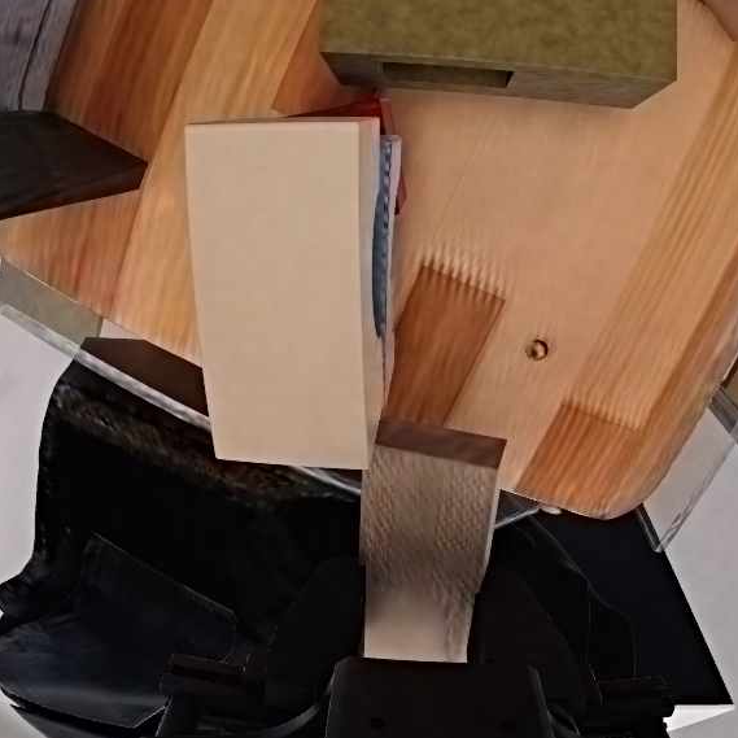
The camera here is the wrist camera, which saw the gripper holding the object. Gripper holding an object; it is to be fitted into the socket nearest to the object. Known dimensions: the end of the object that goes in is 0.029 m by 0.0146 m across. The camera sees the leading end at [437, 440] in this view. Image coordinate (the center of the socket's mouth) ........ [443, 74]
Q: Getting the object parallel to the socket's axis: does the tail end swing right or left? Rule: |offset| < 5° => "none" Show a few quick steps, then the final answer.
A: Leading end at [437, 440]
50 mm back along its center line: [422, 605]
If it were straight, that would be at [426, 628]
The difference has a component of 4.9 px left
At about 4.06 px/mm, that's 4.9 / 4.06 = 1.2 mm
Its tail end leans asin(1.2 / 50) = 1° that way, so its leading end points right
Final answer: none
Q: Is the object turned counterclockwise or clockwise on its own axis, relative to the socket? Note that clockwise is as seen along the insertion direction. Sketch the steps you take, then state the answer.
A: Across its leading end, its midline runs from [374, 427] to [503, 453]
Matched to the socket, that would run from [371, 434] to [504, 445]
So it's rolled about 14° counterclockwise
Final answer: Counterclockwise
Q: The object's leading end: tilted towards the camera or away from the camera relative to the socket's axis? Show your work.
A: Leading end at [437, 440]
50 mm back along its center line: [422, 605]
If it were straight, that would be at [426, 628]
The difference has a component of 20.3 px away from the camera
At about 2.17 px/mm, that's 20.3 / 2.17 = 9.4 mm
Its tail end leans asin(9.4 / 50) = 11° that way, so its leading end points towards the camera
Final answer: Towards
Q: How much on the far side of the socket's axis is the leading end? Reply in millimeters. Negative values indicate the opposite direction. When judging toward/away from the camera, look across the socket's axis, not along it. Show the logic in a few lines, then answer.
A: Leading end at [437, 440], socket at [443, 74]
Gap along the axis ≈ 82.0 mm
Pushed straight in, it lands at [464, 59]
Its miss has a component of 16.9 px towards the camera
Scale that way ≈ 1.14 px/mm
Offset = 16.9 / 1.14 = 14.8 mm
Final answer: -14.8
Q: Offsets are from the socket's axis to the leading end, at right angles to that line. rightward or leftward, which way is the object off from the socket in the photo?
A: rightward
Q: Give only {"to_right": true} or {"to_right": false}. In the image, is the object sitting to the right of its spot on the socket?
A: {"to_right": true}
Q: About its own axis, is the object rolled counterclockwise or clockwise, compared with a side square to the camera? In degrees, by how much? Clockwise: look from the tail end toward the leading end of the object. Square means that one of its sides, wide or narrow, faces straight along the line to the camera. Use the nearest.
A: 12° counterclockwise
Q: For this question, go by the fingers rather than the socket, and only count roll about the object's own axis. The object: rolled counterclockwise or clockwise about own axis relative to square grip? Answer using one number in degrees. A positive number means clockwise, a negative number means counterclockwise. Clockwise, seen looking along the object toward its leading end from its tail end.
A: -16
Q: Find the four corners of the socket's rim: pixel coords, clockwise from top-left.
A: [374, 61], [514, 71], [506, 88], [380, 79]
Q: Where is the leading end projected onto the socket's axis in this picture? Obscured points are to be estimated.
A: [420, 420]
